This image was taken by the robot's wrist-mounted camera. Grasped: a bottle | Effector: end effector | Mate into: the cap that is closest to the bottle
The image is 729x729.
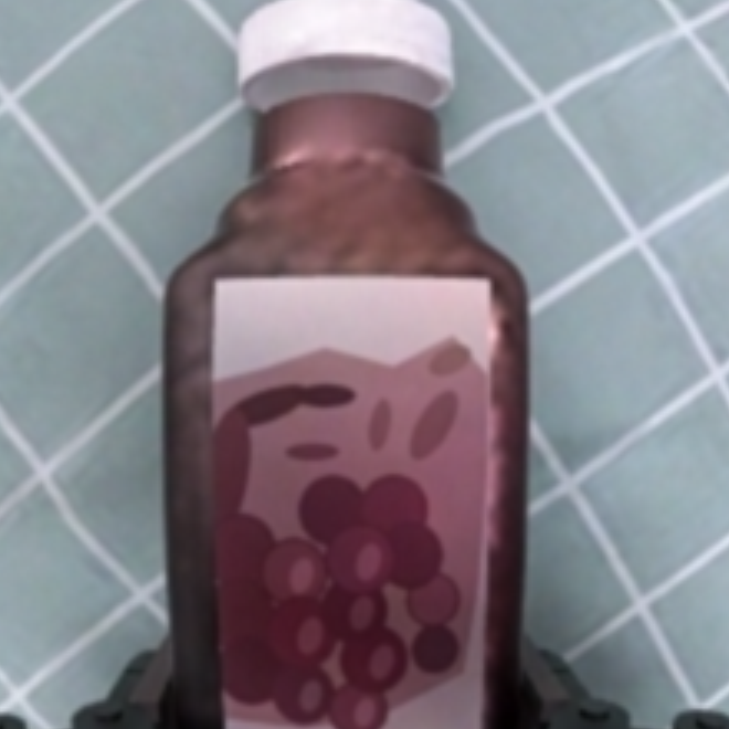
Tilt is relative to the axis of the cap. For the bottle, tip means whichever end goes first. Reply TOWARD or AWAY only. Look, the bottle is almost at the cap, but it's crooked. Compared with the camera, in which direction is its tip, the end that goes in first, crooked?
AWAY
